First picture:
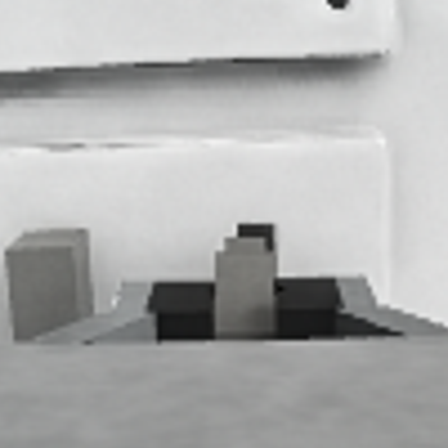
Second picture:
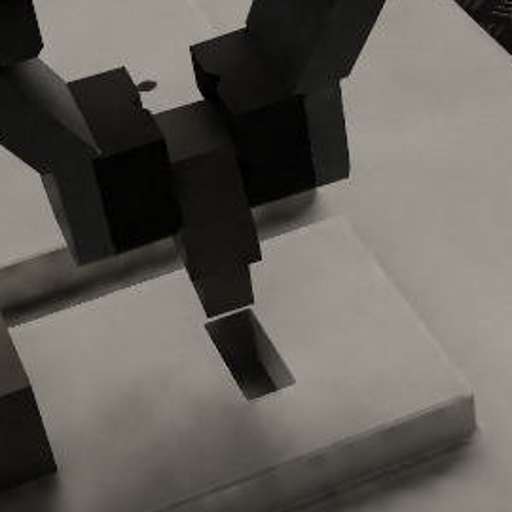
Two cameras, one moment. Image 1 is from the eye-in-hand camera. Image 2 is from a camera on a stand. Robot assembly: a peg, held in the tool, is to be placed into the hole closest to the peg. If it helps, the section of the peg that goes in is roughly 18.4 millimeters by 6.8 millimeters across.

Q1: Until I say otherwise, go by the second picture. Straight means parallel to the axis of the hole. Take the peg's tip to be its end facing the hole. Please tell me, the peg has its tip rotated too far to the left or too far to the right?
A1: Too far to the left.
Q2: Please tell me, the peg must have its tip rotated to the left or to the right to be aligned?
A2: To the right.
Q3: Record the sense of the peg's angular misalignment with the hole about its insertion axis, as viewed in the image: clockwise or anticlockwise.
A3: clockwise
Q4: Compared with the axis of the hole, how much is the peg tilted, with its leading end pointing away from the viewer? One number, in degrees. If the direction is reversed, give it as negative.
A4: 10
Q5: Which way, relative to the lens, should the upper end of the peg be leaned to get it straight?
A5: Away from the lens
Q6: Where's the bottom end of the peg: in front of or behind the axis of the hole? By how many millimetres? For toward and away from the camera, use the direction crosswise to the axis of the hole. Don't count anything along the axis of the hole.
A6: behind, 1.3 mm
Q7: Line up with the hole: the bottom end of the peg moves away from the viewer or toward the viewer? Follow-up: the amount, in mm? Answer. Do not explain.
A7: toward, 1.3 mm
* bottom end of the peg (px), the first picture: (244, 286)
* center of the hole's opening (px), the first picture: (257, 273)
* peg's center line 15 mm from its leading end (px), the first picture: (245, 327)
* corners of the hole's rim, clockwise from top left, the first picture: (235, 223), (275, 222), (278, 321), (239, 323)
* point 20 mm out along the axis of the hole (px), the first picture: (259, 302)
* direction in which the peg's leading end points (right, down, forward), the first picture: [-0.01, -0.35, 0.94]
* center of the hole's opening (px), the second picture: (248, 352)
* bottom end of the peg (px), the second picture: (210, 265)
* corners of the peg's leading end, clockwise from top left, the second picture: (168, 229), (213, 215), (254, 303), (207, 318)
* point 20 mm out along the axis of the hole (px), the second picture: (226, 242)
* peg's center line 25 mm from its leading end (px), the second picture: (188, 134)
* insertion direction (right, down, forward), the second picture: [0.12, 0.77, 0.63]
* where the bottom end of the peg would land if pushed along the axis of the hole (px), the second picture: (228, 351)
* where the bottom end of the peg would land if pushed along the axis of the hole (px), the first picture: (244, 264)
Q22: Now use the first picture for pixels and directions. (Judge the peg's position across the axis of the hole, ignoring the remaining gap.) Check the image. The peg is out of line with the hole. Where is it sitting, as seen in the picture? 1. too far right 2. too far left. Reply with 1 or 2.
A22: 2
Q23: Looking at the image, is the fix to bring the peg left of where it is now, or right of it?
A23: The fix is to bring it right.
